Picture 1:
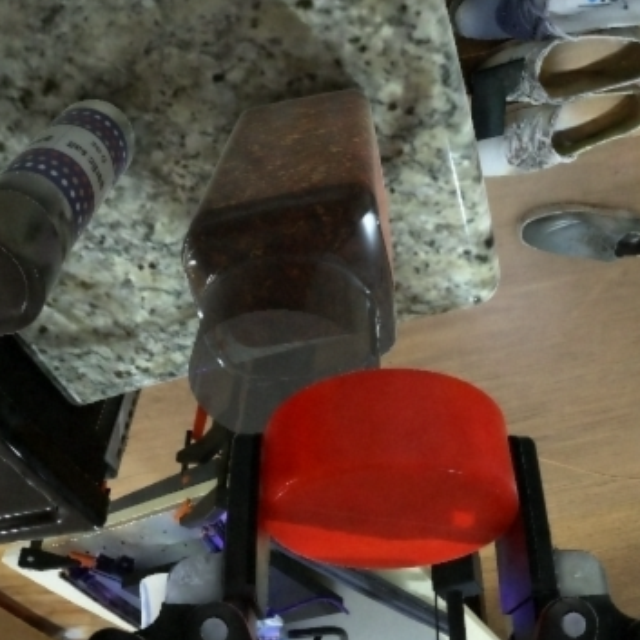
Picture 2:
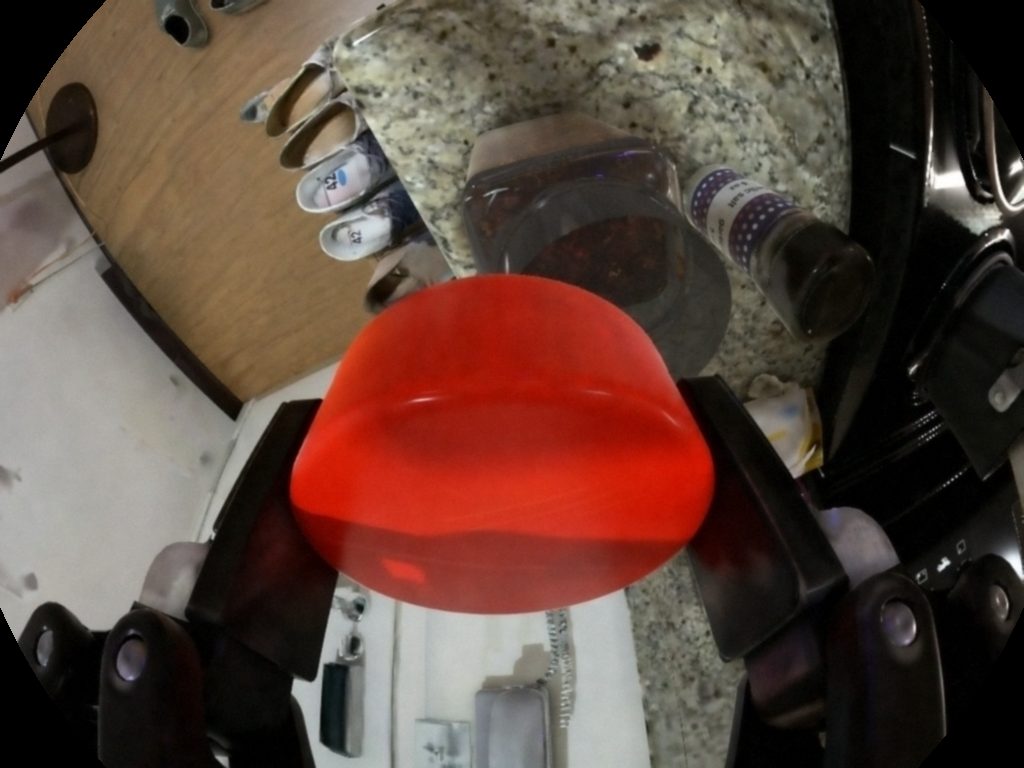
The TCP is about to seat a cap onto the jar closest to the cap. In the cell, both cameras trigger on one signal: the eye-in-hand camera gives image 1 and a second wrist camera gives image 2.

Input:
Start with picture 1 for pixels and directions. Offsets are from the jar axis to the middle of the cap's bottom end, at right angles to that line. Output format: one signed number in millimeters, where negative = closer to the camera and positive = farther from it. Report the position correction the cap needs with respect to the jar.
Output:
3.4
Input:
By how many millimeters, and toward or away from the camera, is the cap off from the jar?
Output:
3.4 mm toward the camera.
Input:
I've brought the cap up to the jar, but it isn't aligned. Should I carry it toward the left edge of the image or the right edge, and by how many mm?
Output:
The left edge, 25.1 mm
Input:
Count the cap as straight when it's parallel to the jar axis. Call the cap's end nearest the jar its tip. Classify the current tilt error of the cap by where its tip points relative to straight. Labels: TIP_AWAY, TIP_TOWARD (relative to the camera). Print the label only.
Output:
TIP_TOWARD
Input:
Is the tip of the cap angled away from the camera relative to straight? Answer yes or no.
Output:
no
